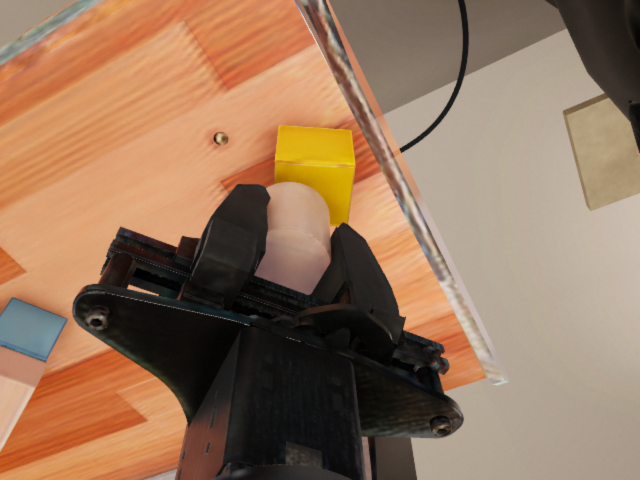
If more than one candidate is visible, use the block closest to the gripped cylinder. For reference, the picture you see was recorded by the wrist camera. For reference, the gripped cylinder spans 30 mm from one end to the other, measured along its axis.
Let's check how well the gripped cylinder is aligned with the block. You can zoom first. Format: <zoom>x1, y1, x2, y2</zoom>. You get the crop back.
<zoom>200, 100, 400, 300</zoom>
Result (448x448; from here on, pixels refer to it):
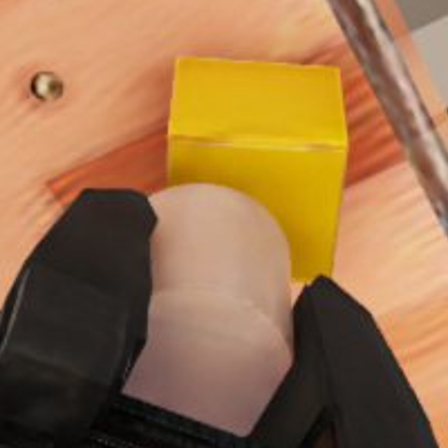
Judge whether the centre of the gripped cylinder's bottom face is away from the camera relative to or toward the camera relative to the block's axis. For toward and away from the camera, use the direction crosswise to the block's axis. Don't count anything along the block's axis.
Away
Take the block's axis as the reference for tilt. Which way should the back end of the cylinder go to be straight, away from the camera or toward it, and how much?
Away from the camera, 2 degrees.
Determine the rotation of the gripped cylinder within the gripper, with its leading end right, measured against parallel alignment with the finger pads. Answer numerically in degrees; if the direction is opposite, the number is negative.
0
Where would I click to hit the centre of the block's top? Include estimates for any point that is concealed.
[252, 214]
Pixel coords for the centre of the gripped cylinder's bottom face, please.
[201, 260]
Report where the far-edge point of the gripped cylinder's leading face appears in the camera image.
[199, 332]
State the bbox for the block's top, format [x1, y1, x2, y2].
[162, 134, 350, 287]
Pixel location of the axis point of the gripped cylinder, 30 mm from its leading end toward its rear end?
[193, 371]
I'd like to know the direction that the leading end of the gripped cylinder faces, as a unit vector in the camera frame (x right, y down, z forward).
[-0.01, -0.57, 0.82]
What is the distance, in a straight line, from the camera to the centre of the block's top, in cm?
20.6 cm
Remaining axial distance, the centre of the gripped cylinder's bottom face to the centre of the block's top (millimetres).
7.0 mm
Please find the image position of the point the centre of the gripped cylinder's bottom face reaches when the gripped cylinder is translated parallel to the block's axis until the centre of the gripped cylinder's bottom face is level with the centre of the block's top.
[202, 236]
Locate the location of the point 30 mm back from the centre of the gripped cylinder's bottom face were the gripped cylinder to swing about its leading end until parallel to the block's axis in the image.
[192, 376]
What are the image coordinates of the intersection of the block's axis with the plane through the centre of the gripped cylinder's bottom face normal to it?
[252, 237]
